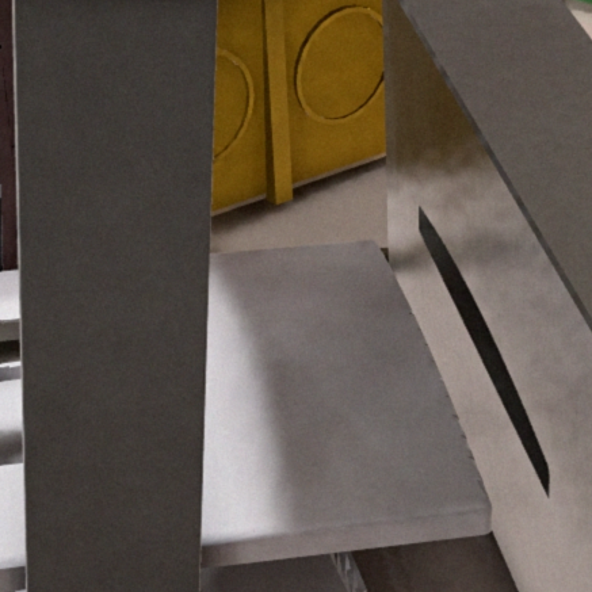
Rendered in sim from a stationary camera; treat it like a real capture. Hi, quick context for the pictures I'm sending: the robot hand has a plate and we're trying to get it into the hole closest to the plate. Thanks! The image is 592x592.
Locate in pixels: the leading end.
x=429, y=362
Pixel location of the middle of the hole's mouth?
x=476, y=327
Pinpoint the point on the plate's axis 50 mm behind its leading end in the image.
x=75, y=397
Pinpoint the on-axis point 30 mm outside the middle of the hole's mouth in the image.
x=270, y=351
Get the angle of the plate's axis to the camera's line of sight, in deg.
79.3°
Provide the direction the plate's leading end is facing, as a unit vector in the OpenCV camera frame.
[0.97, -0.10, 0.22]
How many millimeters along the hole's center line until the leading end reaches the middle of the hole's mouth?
8 mm
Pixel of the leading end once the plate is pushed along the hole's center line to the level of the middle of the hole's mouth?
x=480, y=356
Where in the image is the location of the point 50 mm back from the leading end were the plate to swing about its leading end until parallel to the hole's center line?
x=76, y=403
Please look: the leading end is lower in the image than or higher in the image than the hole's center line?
Lower
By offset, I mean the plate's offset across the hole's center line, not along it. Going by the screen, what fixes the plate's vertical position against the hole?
Bring it higher
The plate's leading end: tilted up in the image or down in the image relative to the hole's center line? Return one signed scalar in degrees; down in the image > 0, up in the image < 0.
0.9
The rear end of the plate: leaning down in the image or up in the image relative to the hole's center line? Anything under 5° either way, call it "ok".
ok
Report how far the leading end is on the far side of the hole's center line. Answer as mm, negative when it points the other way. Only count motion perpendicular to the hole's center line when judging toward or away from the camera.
0
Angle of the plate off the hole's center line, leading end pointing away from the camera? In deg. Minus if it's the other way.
0.4
